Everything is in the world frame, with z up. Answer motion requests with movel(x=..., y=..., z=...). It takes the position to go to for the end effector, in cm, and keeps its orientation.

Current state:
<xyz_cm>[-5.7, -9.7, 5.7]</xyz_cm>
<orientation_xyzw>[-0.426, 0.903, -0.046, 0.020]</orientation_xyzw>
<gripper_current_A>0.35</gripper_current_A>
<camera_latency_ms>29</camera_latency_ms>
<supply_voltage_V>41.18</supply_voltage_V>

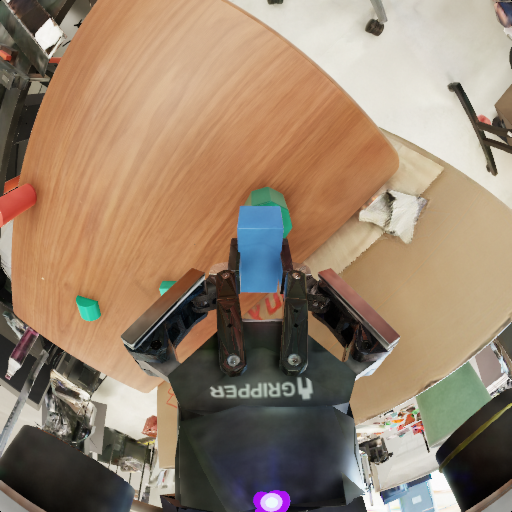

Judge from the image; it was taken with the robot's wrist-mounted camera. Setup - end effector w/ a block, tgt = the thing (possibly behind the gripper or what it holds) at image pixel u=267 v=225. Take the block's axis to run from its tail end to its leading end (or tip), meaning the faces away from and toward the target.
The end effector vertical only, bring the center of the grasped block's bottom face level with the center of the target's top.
movel(x=-5.7, y=-9.7, z=5.1)
